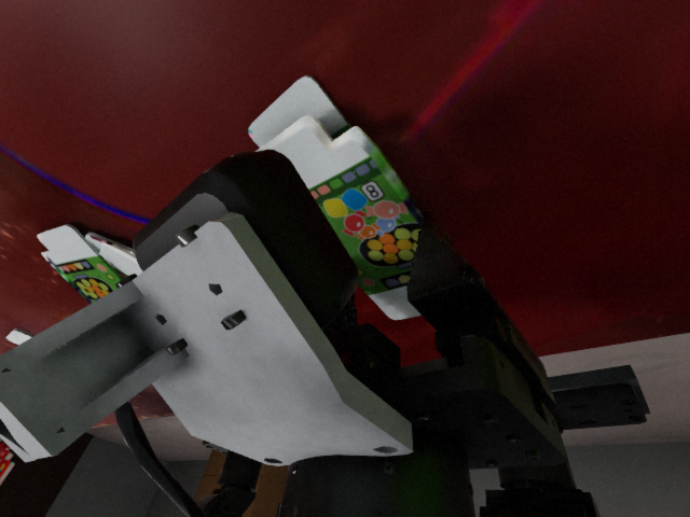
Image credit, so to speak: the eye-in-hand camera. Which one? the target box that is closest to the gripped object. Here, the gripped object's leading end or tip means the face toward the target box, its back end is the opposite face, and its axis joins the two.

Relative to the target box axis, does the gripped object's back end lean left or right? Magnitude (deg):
Left, 7.8°
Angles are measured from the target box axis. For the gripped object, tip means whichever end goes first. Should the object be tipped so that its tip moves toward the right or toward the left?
Its tip should move toward the left.
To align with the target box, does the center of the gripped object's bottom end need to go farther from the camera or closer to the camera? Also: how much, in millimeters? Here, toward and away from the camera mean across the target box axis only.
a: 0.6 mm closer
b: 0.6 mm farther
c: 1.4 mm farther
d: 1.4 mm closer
c
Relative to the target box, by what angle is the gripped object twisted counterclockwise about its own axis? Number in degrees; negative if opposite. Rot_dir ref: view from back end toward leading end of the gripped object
0.6
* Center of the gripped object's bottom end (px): (371, 234)
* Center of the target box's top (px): (348, 208)
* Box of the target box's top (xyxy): [248, 83, 444, 278]
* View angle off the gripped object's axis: 41.9°
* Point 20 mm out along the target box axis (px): (343, 230)
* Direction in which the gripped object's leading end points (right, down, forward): [0.27, -0.69, 0.68]
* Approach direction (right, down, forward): [0.13, -0.71, 0.69]
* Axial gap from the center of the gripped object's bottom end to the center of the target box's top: 20.8 mm
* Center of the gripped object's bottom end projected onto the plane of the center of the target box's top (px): (374, 210)
